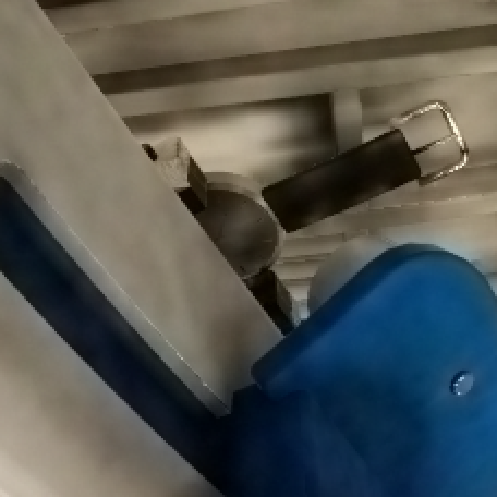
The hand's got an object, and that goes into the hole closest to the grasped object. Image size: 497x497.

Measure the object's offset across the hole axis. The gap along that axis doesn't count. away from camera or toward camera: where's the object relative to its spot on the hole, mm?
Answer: toward camera, 2.2 mm
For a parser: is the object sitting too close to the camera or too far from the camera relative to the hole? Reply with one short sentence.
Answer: It is too close to the camera.
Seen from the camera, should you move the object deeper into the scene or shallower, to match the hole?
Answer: Deeper
